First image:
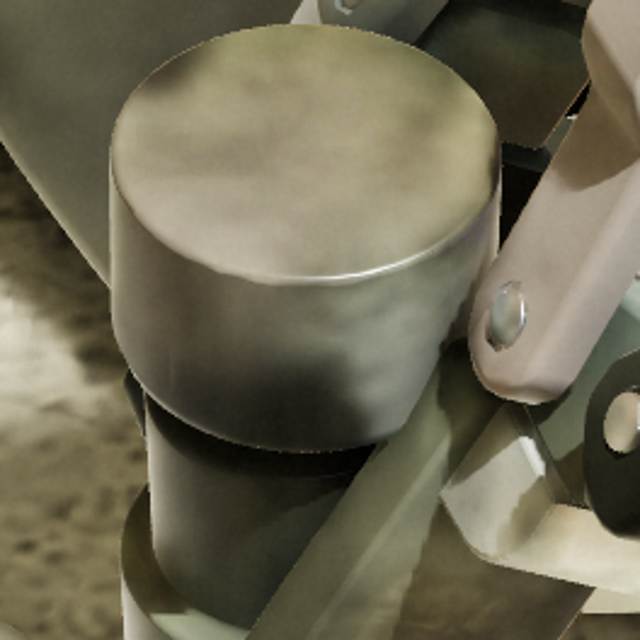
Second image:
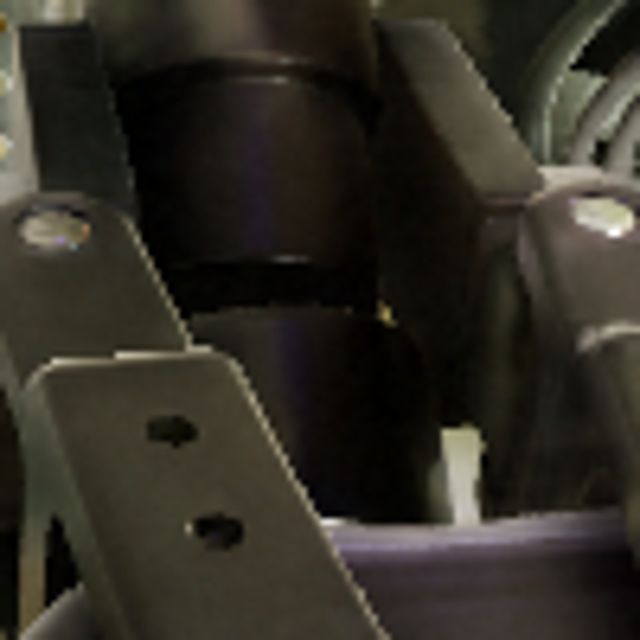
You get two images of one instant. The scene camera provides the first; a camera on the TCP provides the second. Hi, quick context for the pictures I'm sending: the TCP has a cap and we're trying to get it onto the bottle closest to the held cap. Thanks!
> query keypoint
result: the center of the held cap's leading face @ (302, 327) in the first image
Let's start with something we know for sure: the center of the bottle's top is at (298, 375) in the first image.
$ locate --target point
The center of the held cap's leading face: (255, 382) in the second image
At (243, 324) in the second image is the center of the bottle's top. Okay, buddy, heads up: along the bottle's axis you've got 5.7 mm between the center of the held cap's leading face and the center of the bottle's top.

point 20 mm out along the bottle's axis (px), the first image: (291, 184)
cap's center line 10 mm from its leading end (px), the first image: (304, 233)
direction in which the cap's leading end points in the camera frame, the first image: [-0.02, 0.72, 0.69]
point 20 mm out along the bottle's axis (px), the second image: (255, 541)
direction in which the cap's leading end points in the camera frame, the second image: [-0.02, -0.80, 0.60]
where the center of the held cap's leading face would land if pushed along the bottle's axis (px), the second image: (251, 323)
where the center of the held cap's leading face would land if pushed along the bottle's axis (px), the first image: (304, 380)
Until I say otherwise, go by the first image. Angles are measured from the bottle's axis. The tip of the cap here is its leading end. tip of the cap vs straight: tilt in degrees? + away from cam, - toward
+1.8°
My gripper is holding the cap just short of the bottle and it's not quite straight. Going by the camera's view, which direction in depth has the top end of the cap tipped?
Toward the camera
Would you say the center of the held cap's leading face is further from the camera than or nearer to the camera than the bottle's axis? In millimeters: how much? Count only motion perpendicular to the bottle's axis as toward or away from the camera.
nearer, 0.6 mm
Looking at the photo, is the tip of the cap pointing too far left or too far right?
It's pointing too far left.
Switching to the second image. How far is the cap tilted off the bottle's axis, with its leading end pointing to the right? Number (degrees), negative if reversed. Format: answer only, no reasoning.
-2.6
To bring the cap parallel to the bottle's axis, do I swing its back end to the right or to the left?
left
